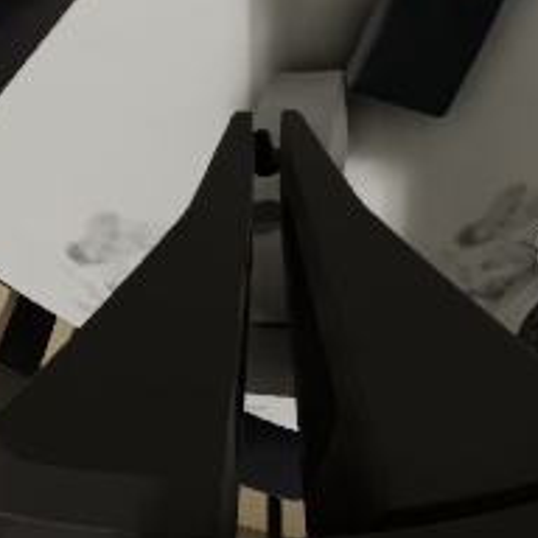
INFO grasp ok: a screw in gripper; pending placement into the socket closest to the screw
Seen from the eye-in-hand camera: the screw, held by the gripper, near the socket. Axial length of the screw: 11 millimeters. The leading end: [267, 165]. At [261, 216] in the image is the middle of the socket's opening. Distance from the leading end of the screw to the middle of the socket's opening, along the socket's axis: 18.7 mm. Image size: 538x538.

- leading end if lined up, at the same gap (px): [249, 146]
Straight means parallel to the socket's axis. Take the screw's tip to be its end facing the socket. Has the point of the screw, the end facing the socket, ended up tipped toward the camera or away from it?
Away from it
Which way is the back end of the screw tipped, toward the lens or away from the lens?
Toward the lens
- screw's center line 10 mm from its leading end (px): [260, 134]
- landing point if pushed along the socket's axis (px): [278, 236]
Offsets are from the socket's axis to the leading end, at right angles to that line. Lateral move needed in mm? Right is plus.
-3 mm
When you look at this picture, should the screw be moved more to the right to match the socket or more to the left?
left
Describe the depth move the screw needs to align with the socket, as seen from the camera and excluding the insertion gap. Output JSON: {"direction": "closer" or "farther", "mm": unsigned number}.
{"direction": "farther", "mm": 7}
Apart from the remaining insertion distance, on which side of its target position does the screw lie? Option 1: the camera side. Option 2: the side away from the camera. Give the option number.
1
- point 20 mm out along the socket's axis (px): [248, 141]
